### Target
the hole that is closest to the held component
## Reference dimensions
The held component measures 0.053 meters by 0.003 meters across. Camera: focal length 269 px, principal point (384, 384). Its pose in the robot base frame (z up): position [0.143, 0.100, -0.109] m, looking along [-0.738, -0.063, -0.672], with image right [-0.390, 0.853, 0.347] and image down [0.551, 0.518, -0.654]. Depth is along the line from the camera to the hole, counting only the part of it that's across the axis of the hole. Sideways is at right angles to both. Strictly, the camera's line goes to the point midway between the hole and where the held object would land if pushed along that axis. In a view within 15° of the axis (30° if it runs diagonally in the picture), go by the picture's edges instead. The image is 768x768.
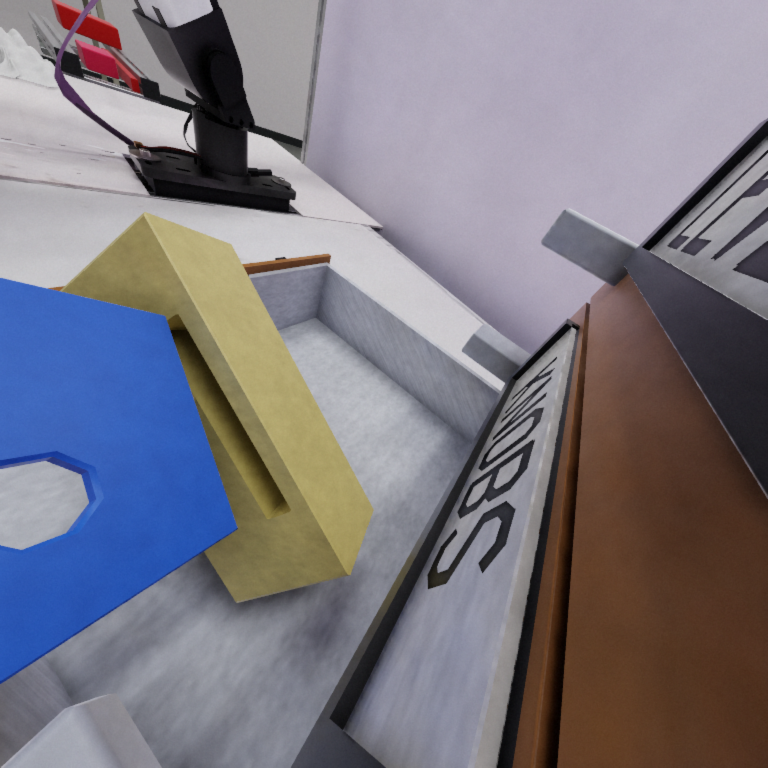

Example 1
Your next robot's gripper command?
Tilt the held component's tail end 13° down in the image, pivoting on its leading end. Shift the held component 3.6 mm down in the image. Then guide it straight in.
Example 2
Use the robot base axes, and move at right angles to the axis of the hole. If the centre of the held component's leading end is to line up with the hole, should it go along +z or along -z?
-z
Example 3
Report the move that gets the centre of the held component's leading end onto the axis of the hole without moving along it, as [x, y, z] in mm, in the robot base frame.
[1.6, 1.8, -3.3]
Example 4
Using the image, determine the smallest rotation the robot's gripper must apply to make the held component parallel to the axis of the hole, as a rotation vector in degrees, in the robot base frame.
[-4, 9, 9]
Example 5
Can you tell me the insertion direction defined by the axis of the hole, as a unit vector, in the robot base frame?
[-0.90, 0.00, -0.43]
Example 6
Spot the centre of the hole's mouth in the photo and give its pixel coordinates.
(225, 422)
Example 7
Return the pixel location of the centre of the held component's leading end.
(196, 419)
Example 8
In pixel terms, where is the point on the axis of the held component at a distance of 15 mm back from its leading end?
(116, 429)
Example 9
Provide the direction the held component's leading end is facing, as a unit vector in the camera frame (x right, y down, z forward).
[0.27, 0.00, 0.96]
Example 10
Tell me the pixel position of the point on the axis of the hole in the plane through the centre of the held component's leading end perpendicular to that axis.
(198, 435)
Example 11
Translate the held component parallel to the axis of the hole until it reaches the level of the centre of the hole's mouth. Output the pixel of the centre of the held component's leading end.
(224, 408)
